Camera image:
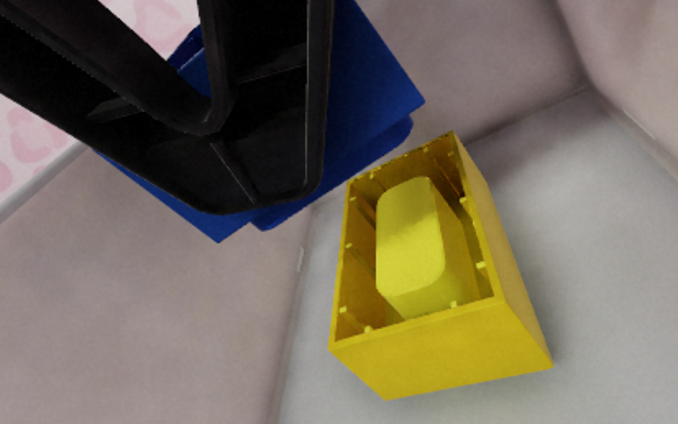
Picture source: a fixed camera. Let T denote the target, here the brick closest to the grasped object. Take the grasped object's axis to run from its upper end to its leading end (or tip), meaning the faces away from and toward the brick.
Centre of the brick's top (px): (400, 221)
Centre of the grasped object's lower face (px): (321, 116)
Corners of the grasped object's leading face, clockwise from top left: (270, 108), (363, 36), (421, 133), (257, 241)
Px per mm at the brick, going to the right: 4.7
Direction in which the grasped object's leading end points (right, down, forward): [0.62, 0.66, 0.43]
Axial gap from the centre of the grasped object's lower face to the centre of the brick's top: 30 mm
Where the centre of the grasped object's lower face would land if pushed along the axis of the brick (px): (407, 224)
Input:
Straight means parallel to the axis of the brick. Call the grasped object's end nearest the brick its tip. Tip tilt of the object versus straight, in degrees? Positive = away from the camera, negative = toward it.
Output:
+4.3°
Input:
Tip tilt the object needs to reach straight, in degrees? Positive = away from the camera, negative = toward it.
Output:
-4.3°
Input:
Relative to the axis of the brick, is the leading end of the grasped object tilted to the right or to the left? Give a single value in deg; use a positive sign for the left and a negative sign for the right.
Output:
-2.9
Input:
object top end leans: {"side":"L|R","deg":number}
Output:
{"side":"L","deg":2.9}
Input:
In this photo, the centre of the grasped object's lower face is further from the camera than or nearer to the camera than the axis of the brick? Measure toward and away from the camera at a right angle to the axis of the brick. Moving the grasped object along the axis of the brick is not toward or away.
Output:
Nearer
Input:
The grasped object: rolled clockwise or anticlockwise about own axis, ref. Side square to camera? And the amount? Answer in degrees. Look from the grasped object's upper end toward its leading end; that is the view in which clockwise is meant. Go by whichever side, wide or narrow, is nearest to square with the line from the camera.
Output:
14.4° clockwise
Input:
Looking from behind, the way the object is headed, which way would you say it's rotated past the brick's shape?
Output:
Counterclockwise.
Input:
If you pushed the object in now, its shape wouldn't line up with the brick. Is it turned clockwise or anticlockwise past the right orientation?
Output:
It's turned anticlockwise past it.
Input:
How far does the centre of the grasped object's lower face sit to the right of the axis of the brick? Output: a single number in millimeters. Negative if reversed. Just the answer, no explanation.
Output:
1
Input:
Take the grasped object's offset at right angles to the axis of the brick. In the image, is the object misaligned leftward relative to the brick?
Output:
No
